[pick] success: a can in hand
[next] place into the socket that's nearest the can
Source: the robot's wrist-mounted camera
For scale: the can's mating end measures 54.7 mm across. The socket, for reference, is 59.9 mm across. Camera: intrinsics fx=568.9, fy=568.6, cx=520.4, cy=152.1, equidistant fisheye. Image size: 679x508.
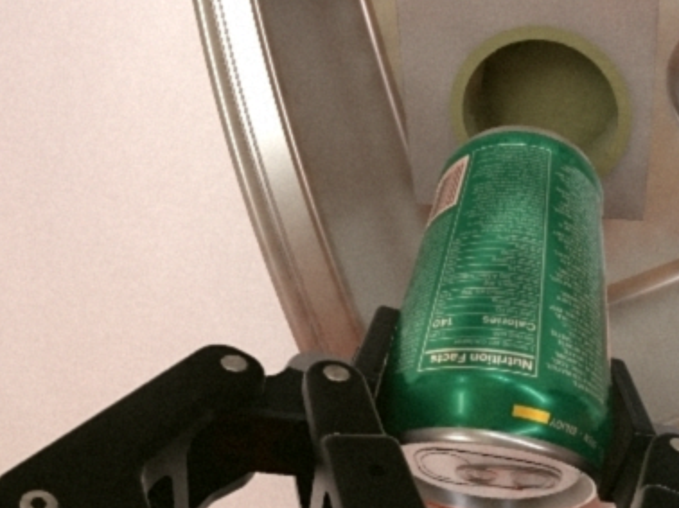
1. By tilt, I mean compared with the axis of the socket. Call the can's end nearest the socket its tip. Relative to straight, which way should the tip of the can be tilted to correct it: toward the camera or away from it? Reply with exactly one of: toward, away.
away

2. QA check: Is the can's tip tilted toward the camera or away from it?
The tip is tilted 10° toward the camera.

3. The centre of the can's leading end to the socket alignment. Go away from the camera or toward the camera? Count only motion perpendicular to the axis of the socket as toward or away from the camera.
Toward

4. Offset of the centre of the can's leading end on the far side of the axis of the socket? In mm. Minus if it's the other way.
12.4

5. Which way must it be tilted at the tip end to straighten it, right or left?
right

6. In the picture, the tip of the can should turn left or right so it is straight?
right

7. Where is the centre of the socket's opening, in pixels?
(538, 116)

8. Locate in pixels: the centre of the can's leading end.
(521, 187)

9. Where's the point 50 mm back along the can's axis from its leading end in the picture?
(506, 305)

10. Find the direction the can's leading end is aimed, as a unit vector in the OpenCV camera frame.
[0.08, -0.60, 0.80]

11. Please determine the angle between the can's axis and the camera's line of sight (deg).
41 degrees

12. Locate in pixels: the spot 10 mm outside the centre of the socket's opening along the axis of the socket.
(534, 126)

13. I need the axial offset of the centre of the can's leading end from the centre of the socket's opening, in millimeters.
33.5 mm

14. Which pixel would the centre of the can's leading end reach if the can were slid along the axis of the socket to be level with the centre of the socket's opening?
(536, 147)
